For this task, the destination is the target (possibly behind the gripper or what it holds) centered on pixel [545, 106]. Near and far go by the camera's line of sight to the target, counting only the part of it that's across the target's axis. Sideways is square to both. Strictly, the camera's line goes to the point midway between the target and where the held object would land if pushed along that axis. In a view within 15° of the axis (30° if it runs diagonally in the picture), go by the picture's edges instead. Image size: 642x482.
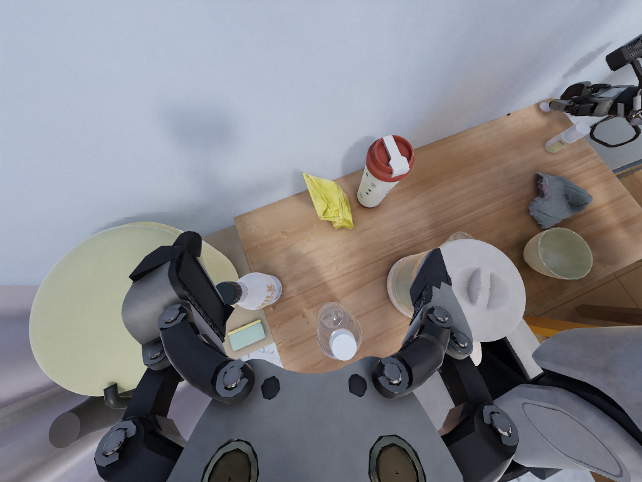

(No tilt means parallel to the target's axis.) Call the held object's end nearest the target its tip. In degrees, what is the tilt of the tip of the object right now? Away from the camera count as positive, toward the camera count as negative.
-5°
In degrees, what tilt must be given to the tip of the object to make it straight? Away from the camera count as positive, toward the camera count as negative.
+5°
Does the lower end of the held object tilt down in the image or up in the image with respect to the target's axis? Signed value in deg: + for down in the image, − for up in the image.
-16
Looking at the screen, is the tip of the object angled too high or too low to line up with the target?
Too high
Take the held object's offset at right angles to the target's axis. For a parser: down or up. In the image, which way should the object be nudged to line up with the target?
up
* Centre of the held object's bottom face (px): (554, 103)
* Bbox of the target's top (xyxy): [538, 101, 552, 112]
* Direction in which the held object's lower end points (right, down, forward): [-0.24, 0.04, 0.97]
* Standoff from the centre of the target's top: 20 mm
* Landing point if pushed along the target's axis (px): (547, 110)
